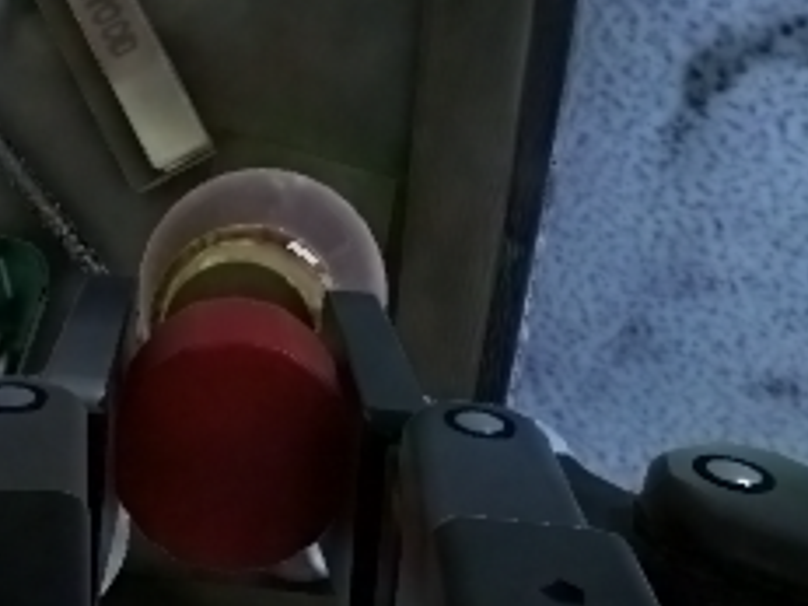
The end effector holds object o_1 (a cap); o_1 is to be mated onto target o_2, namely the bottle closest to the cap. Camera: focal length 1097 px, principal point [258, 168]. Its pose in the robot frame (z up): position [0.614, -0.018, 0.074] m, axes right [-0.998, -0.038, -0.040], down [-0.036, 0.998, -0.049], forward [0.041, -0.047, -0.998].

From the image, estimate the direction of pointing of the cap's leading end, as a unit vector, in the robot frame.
[0.08, -0.24, -0.97]
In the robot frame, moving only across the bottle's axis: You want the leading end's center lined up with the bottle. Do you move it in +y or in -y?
-y
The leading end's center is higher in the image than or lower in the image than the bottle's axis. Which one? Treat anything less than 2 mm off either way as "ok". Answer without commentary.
lower
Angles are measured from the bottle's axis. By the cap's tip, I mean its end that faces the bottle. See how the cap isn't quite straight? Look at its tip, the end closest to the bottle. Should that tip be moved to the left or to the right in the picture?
Right
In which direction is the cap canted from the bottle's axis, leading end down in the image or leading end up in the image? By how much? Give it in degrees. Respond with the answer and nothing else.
up, 14°
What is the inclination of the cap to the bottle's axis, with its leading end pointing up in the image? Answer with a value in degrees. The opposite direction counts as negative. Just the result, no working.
14
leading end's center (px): [232, 399]
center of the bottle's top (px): [237, 337]
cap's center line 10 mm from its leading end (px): [233, 440]
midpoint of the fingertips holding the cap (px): [227, 365]
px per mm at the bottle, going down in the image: 8.6
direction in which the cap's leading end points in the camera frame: [-0.03, -0.20, 0.98]
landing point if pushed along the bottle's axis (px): [237, 388]
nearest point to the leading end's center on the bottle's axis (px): [233, 345]
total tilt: 15°
